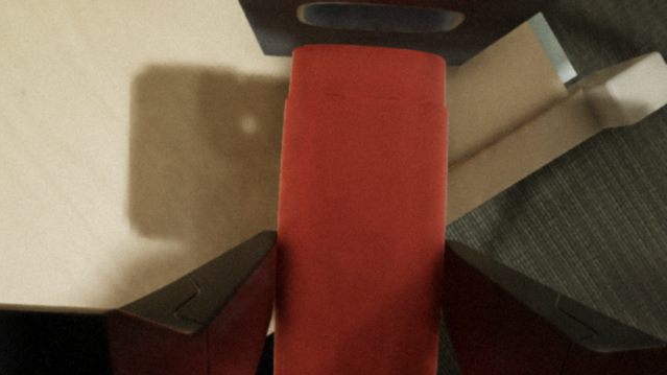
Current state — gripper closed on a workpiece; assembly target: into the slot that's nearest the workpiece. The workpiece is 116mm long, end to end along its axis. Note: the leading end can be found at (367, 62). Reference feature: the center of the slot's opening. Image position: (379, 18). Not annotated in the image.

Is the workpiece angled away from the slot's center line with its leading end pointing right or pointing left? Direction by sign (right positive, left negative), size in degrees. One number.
0

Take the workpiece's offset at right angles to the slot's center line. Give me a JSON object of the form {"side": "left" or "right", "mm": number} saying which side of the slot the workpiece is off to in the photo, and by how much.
{"side": "left", "mm": 3}

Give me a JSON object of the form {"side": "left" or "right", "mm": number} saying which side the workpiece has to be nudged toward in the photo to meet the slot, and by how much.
{"side": "right", "mm": 3}

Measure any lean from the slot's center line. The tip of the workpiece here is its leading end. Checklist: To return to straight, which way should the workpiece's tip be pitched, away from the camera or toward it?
The tip should be pitched 13° toward the camera.

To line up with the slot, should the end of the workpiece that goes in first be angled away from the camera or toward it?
toward

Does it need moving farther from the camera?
Yes.

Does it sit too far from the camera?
No.

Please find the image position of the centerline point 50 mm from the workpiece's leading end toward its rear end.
(359, 248)

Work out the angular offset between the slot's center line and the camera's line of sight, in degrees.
72°

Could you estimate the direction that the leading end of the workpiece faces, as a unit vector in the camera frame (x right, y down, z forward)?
[0.06, -0.98, 0.17]

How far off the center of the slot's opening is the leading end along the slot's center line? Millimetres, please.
14 mm

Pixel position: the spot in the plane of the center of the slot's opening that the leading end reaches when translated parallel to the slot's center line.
(370, 10)
